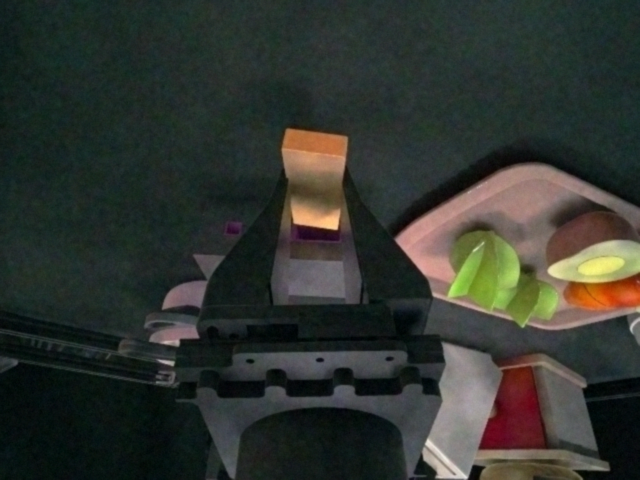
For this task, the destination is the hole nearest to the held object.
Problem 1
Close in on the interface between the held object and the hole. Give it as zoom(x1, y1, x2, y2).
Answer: zoom(230, 50, 470, 290)
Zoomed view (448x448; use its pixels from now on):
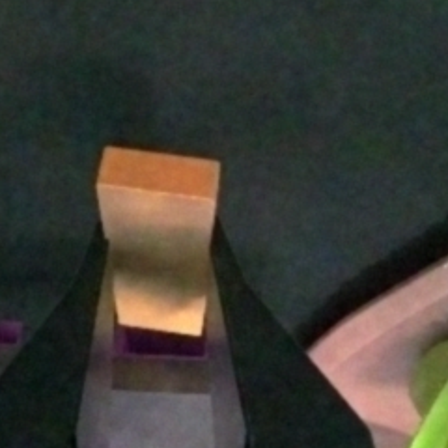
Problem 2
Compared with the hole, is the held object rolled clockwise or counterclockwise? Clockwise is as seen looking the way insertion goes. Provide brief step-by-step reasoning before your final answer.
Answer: Across its leading end, its midline runs from (121, 309) to (203, 321)
Matched to the hole, that would run from (121, 313) to (203, 317)
So it's rolled about 6° clockwise
Final answer: clockwise
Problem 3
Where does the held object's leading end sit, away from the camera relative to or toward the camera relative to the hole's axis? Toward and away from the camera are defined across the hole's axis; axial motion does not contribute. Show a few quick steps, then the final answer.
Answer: Leading end at (162, 315), hole at (164, 340)
Gap along the axis ≈ 18.6 mm
Pushed straight in, it lands at (163, 348)
Its miss has a component of 8.0 px toward the camera
Scale that way ≈ 2.68 px/mm
Offset = 8.0 / 2.68 = 3.0 mm
Final answer: toward
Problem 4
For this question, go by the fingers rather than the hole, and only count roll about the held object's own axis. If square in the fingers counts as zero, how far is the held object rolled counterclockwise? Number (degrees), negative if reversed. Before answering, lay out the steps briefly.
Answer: Across its leading end, its midline runs from (121, 309) to (203, 321)
Square in the fingers, that would run from (121, 316) to (203, 315)
So it's rolled about 10° clockwise
Final answer: -10
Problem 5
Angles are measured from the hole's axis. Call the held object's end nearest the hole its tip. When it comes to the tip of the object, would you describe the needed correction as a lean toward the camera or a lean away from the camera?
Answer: Toward
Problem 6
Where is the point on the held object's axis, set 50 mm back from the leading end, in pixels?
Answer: (160, 232)
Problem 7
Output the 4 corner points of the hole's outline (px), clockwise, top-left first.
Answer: (125, 324), (205, 327), (204, 357), (122, 353)
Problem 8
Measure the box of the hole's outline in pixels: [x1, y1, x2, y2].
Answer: [122, 324, 205, 357]
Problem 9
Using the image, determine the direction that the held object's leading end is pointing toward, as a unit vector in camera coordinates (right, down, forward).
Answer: [0.00, 0.34, 0.94]
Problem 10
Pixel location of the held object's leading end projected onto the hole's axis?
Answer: (162, 307)
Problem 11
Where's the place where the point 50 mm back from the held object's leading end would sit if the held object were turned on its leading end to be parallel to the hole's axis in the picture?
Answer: (157, 200)
